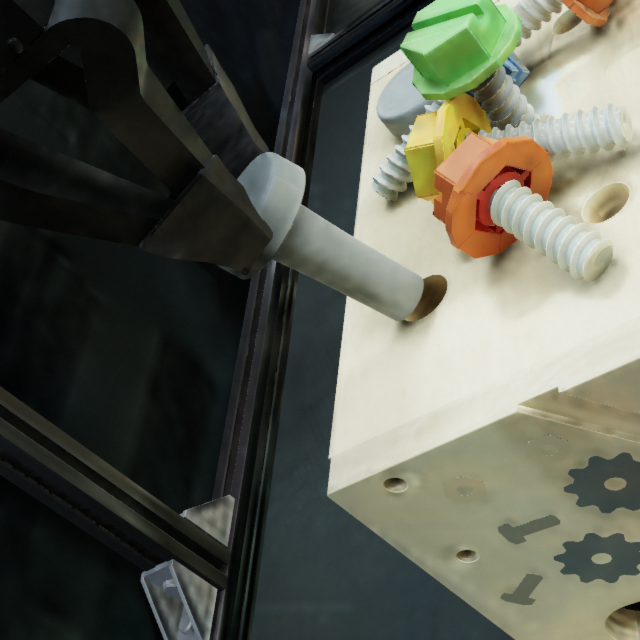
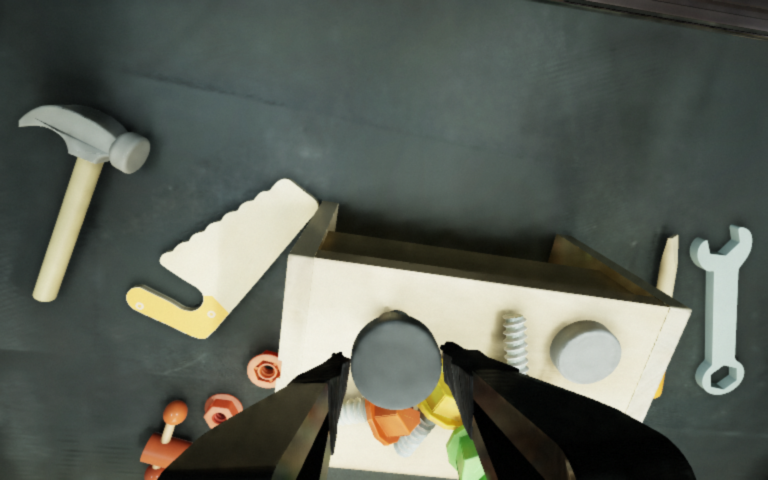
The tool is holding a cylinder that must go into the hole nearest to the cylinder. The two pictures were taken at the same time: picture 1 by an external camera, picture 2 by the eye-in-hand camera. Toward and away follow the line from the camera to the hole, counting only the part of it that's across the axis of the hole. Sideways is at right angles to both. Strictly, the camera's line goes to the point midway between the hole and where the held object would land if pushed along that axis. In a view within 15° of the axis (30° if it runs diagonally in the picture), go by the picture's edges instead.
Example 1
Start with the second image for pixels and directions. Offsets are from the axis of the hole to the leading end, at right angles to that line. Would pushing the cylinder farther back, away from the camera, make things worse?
No
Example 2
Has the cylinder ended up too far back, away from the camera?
No
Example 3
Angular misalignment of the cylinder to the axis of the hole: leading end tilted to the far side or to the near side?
far side
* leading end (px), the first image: (408, 298)
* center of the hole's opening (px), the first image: (423, 297)
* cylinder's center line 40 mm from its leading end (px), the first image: (287, 232)
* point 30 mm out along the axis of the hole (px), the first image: (356, 229)
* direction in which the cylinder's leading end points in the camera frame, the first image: [0.82, 0.43, 0.38]
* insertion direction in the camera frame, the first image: [0.64, 0.59, 0.49]
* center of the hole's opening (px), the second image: (395, 324)
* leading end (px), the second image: (390, 325)
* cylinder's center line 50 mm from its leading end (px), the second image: (395, 361)
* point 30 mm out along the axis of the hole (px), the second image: (400, 360)
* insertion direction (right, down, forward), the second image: [-0.04, -0.31, 0.95]
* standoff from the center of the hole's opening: 4 mm
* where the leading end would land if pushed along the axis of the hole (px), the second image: (389, 320)
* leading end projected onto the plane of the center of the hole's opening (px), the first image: (418, 308)
